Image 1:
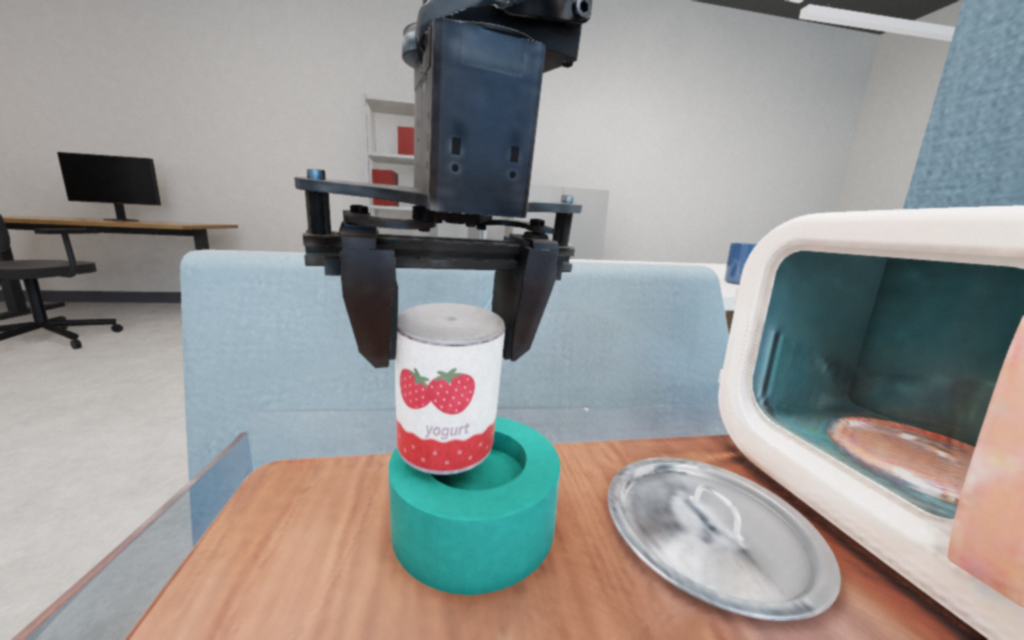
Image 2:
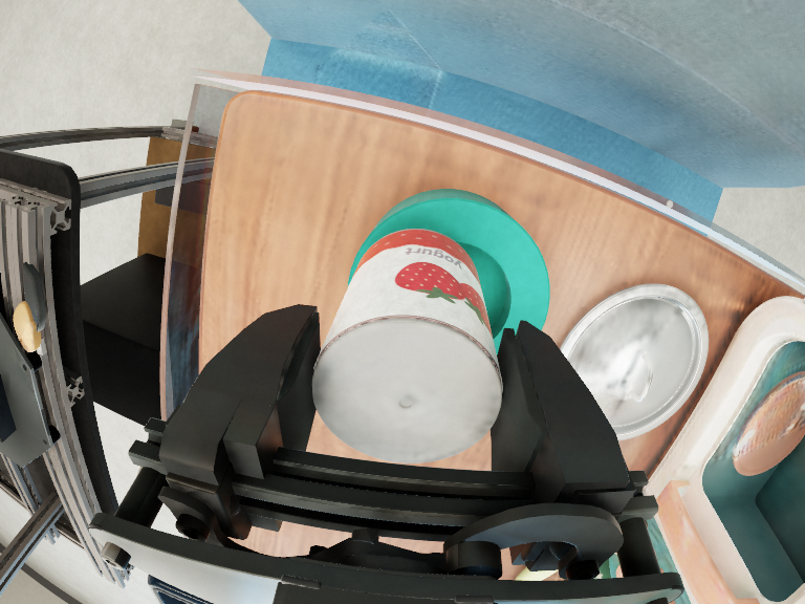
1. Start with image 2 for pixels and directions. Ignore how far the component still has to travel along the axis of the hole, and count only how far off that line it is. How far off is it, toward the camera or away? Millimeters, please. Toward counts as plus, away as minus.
+8.3 mm
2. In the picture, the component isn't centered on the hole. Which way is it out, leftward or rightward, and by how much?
Leftward, 11.9 mm
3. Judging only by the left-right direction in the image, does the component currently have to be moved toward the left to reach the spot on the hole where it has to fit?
No
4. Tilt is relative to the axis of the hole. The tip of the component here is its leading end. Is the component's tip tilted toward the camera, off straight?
Yes.
